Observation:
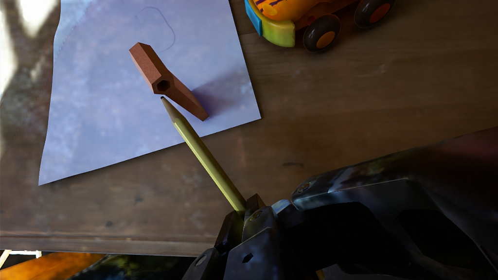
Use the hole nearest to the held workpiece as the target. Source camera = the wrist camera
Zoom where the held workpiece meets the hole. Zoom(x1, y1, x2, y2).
zoom(110, 60, 210, 160)
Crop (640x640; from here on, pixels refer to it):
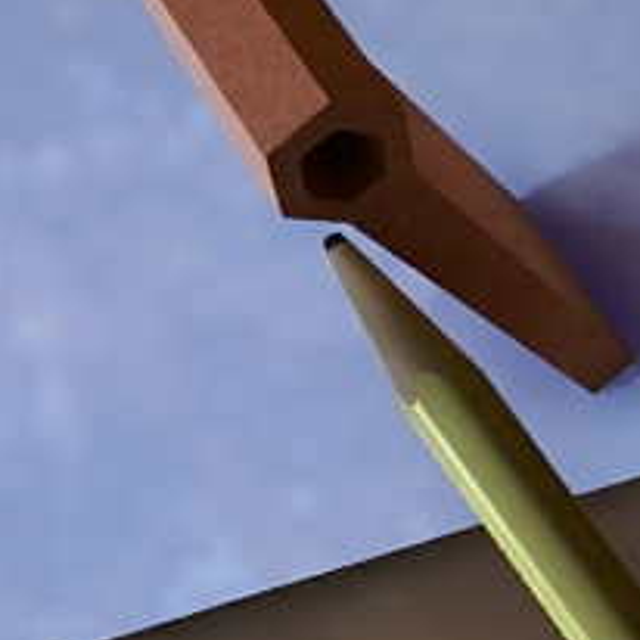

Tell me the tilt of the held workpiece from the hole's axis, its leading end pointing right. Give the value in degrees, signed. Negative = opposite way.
-2

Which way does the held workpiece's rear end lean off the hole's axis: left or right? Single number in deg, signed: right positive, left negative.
2

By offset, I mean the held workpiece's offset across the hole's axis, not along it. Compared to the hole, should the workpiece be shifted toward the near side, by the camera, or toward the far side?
Toward the far side, 3.5 mm.

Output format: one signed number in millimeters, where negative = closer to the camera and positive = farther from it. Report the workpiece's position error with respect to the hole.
-3.5

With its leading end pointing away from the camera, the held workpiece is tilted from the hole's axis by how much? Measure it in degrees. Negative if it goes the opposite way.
-19

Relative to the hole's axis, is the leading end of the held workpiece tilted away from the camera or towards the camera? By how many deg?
Towards, 19 degrees
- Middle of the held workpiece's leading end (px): [329, 234]
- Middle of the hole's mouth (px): [344, 166]
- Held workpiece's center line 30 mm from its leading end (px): [532, 513]
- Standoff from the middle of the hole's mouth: 9.5 mm
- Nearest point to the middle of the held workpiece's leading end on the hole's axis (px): [391, 234]
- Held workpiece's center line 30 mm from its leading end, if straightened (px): [495, 486]
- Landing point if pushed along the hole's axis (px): [283, 164]
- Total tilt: 19 degrees
